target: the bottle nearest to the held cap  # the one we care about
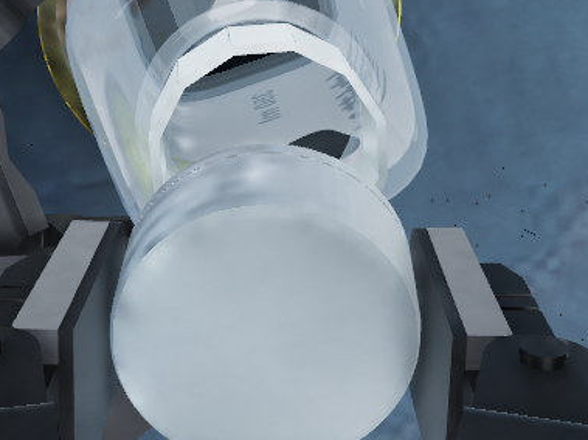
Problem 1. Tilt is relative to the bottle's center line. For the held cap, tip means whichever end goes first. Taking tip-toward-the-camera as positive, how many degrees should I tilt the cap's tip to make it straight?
-5.0 degrees
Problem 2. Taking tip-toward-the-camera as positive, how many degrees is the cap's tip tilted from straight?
5.0 degrees
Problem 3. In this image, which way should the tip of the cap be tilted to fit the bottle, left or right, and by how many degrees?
Left, 7.3 degrees
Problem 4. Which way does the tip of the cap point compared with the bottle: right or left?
Right
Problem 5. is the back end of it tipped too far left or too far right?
left
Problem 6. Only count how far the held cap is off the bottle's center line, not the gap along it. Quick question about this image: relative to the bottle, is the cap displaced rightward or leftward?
It's displaced leftward.
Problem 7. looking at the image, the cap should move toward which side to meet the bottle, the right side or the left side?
the right side
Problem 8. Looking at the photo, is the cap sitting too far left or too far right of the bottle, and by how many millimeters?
Too far left, 4.0 mm
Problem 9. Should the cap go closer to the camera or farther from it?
Closer
